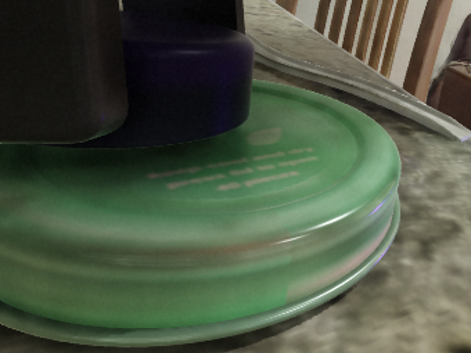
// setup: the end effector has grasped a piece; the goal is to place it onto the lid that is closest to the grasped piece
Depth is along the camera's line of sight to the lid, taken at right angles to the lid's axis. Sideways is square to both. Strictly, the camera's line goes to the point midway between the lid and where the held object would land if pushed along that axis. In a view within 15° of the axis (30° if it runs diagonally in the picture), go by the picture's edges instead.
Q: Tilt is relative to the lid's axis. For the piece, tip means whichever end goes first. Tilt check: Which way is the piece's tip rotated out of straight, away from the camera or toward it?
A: The tip is rotated 6° toward the camera.

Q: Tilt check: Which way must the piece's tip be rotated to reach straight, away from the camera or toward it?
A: The tip must be rotated 6° away from the camera.

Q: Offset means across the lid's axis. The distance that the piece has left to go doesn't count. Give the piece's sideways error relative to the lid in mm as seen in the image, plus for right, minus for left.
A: -14.5 mm

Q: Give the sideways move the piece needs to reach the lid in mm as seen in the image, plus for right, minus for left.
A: +14.5 mm

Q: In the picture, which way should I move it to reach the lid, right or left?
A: right
